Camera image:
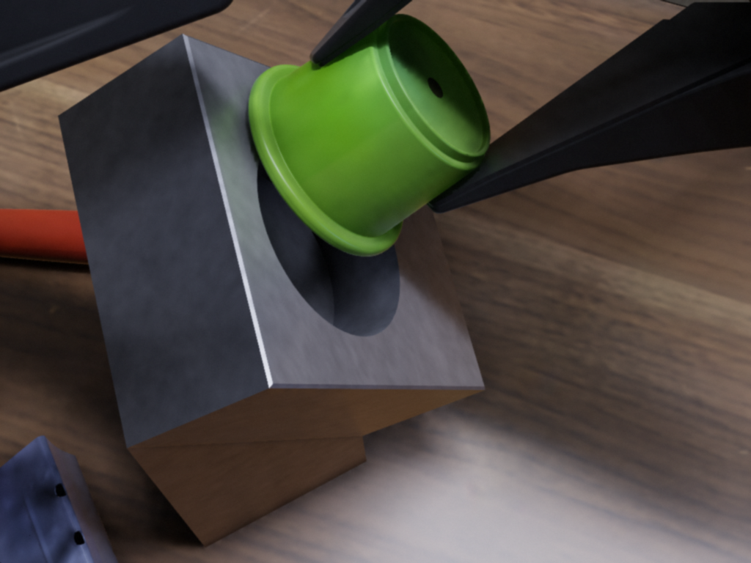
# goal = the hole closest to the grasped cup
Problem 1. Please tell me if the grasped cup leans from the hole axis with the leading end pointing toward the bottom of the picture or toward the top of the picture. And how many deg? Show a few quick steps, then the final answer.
Leading end at x=325, y=162
30 mm back along its center line: x=422, y=96
If it were straight, that would be at x=428, y=107
The difference has a component of 12.0 px toward the top of the picture
At about 4.5 px/mm, that's 12.0 / 4.5 = 2.7 mm
Its rear end leans asin(2.7 / 30) = 5° that way, so its leading end points toward the bottom of the picture
Final answer: Down, 5 degrees
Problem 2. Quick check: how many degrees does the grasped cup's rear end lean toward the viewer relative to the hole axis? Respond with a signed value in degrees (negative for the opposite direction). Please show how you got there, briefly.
If it were straight, the grasped cup would be seen about 61° from end-on
It's seen about 60° from end-on
Its rear end leans 61 - 60 = 1° toward the viewer, so its leading end points away from the viewer
Final answer: 1
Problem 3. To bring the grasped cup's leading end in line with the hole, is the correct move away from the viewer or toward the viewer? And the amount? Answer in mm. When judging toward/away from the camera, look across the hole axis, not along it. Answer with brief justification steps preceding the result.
Leading end at x=325, y=162, hole at x=333, y=231
Gap along the axis ≈ 3.0 mm
Pushed straight in, it lands at x=315, y=167
Its miss has a component of 13.6 px away from the viewer
Scale that way ≈ 2.12 px/mm
Offset = 13.6 / 2.12 = 6.4 mm
Final answer: Toward, 6.4 mm
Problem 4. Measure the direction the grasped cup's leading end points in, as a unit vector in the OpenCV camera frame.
[-0.74, 0.43, 0.51]
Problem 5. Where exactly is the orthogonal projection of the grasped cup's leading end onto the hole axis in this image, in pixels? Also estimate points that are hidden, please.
x=343, y=226
